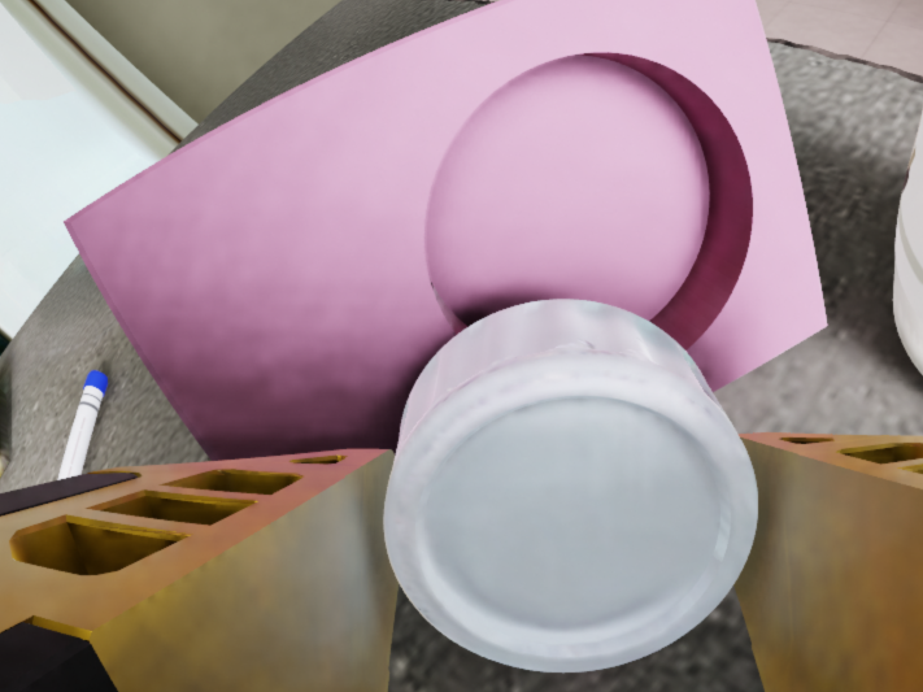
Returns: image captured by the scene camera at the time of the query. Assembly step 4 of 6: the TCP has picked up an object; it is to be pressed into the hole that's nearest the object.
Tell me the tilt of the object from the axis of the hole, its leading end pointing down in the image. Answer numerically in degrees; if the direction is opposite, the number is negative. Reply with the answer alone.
9.0

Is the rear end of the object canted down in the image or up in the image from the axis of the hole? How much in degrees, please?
9.0° up

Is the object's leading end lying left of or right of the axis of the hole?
Left

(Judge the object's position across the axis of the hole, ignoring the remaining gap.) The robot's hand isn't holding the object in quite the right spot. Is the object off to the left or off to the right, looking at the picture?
It's off to the left.

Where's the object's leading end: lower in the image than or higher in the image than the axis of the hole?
Lower

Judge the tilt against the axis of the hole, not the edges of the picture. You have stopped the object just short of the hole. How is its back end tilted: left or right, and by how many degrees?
Left, 13.1°

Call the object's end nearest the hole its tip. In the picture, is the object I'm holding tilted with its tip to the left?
No

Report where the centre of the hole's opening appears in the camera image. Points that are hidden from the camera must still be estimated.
(604,232)

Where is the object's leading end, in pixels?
(561,456)

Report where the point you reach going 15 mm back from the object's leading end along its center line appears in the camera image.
(570,509)

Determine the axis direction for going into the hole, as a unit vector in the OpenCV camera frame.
[-0.33, -0.32, 0.89]

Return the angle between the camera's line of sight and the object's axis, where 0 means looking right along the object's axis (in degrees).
25.9

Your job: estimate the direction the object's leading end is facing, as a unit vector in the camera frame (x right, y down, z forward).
[-0.10, -0.18, 0.98]

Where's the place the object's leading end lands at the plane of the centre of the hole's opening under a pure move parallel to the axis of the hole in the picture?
(544,425)
